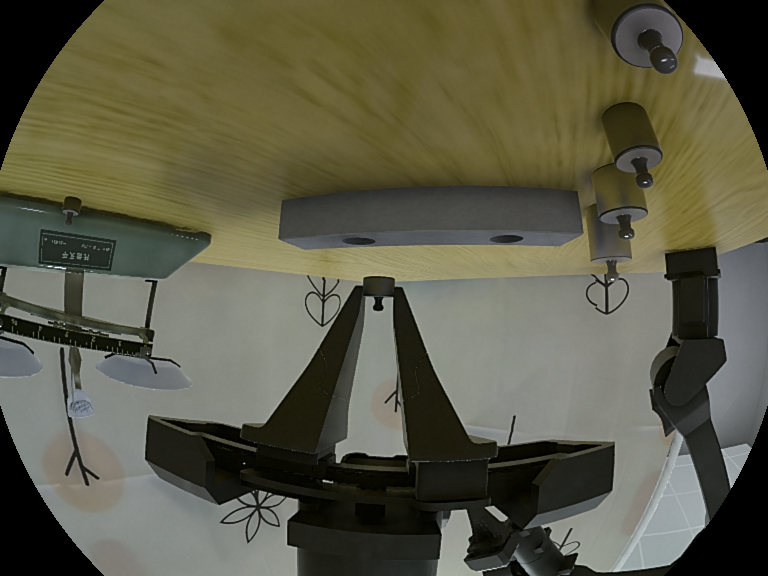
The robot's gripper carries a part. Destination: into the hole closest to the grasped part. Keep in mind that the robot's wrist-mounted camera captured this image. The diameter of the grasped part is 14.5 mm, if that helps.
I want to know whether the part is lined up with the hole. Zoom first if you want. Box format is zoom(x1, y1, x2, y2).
zoom(300, 210, 440, 350)
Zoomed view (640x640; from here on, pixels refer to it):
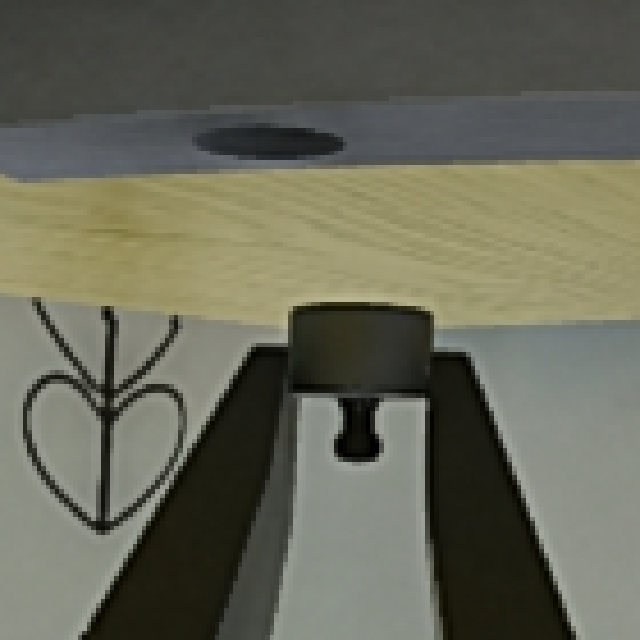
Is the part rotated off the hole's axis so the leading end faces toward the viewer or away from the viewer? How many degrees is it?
away, 2°
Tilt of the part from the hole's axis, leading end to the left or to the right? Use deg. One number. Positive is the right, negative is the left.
1
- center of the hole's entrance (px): (268, 143)
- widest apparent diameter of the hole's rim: 153 px
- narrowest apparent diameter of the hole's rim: 34 px
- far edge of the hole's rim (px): (271, 160)
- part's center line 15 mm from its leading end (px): (357, 462)
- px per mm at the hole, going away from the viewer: 2.3
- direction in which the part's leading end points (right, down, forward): [0.03, -1.00, 0.09]
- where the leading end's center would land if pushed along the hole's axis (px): (364, 148)
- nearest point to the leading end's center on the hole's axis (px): (265, 307)
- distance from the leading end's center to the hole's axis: 9.7 mm
